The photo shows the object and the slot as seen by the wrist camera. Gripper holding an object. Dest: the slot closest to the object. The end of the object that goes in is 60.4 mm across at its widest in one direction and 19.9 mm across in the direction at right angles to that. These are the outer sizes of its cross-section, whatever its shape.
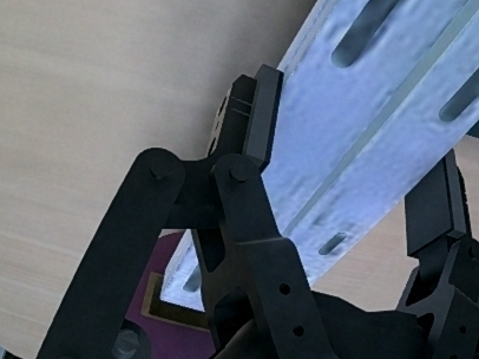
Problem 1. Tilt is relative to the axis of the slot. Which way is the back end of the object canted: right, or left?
It's canted right.
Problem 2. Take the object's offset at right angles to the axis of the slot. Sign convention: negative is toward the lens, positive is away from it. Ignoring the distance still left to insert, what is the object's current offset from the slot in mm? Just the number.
2
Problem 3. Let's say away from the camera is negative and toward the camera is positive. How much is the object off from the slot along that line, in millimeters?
-2 mm
